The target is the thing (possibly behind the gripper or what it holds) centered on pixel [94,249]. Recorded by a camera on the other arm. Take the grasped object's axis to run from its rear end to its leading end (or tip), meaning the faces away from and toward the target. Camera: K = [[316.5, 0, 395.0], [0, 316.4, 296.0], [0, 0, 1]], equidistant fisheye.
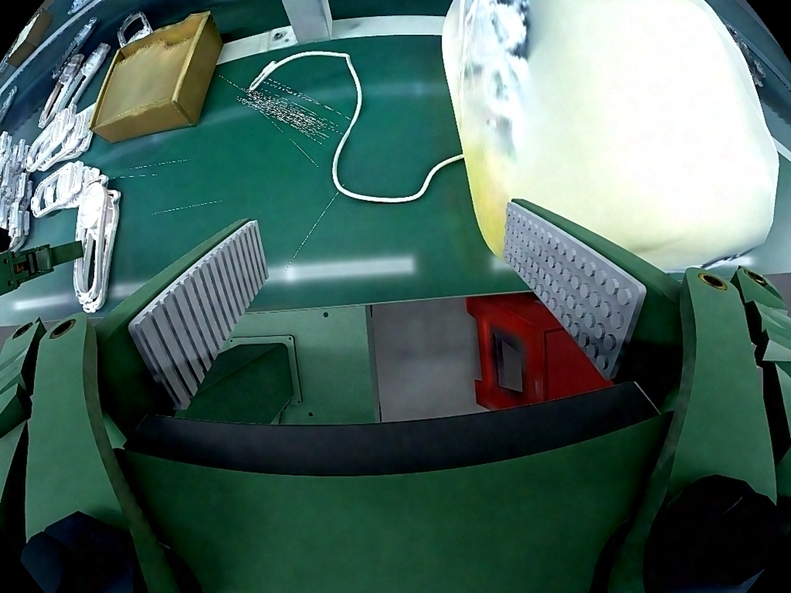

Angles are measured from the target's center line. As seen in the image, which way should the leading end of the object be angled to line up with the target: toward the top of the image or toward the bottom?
top

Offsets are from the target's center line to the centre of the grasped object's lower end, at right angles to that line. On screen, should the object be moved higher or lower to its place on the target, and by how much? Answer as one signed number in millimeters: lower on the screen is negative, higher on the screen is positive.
-11.2 mm

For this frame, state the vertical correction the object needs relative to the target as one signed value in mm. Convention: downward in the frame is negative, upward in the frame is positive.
-11.2 mm

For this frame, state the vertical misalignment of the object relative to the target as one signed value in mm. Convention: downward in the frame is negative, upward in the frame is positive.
+11.2 mm
